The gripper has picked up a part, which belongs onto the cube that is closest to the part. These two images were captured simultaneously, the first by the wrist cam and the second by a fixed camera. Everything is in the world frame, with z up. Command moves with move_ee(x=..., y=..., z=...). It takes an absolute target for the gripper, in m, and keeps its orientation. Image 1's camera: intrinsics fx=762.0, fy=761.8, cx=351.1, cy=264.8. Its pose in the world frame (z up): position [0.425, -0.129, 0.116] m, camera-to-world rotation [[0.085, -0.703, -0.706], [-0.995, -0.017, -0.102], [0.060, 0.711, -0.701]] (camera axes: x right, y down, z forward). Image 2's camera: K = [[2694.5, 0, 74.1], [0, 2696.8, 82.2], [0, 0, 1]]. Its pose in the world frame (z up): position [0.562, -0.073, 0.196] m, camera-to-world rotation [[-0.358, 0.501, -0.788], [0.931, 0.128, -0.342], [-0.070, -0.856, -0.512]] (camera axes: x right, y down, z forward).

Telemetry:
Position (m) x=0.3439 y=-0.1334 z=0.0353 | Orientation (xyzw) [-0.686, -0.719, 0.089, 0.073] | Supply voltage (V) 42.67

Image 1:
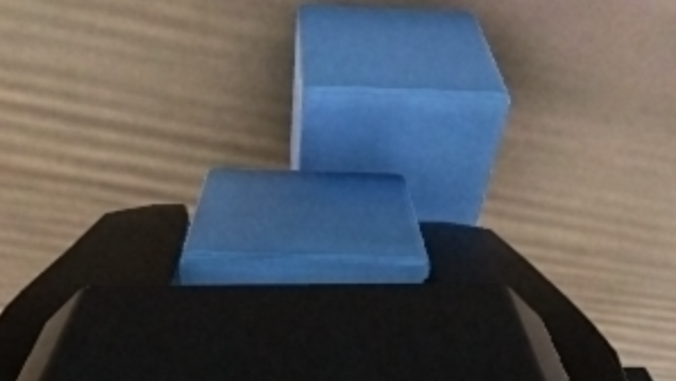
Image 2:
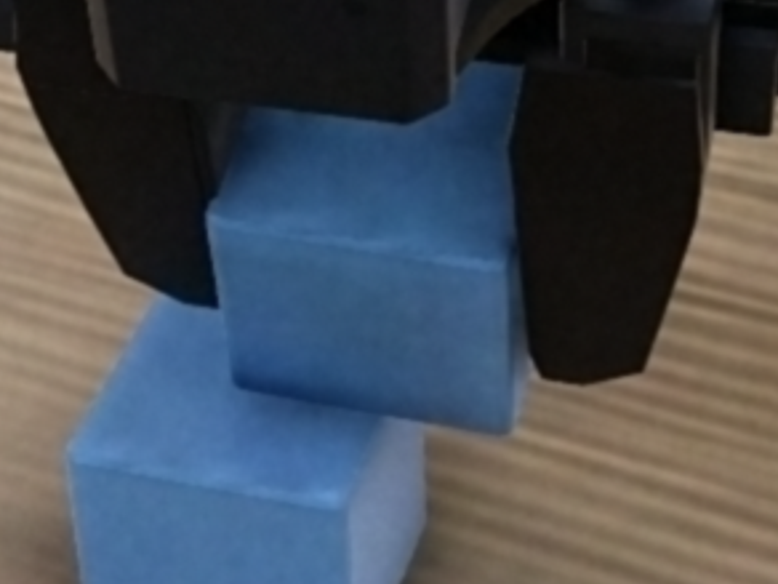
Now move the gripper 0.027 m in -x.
move_ee(x=0.3169, y=-0.1334, z=0.0353)
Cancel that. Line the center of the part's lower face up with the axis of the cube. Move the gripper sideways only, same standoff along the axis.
move_ee(x=0.3562, y=-0.1468, z=0.0353)
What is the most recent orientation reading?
[-0.686, -0.719, 0.089, 0.073]
